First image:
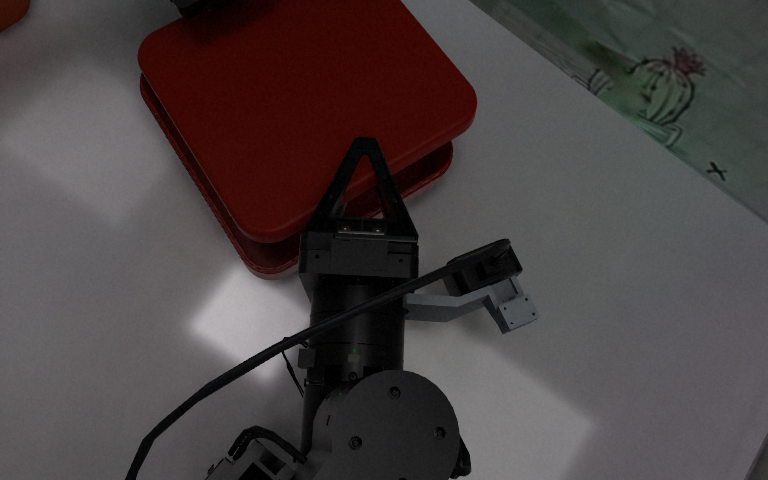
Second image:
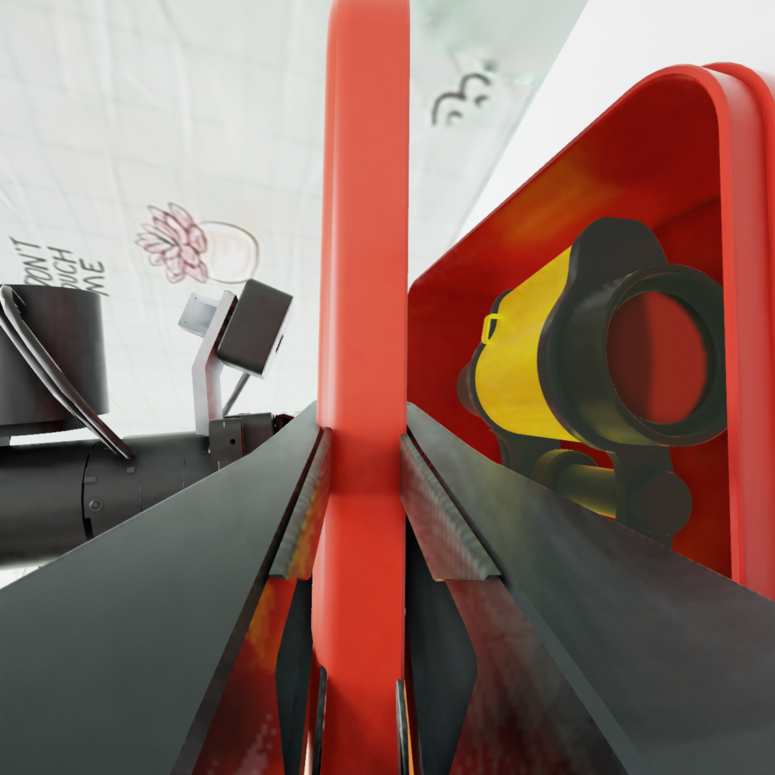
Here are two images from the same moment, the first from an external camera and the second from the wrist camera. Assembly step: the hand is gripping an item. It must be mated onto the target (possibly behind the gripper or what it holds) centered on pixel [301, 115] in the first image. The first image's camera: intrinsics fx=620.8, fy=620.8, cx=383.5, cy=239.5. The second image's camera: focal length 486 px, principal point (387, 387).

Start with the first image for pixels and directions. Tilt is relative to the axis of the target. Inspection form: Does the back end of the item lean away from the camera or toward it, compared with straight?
The back end leans 11.1° away from the camera.

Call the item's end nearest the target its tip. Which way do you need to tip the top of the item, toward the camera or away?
toward

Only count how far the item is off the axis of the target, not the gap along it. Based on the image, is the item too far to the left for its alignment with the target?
No

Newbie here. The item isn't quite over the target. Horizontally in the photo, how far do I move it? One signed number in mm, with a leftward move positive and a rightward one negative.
+2.1 mm

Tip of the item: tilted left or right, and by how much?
Right by 9.4°

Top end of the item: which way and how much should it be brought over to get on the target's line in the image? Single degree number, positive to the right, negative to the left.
9.4°

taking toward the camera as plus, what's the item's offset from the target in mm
-12.1 mm
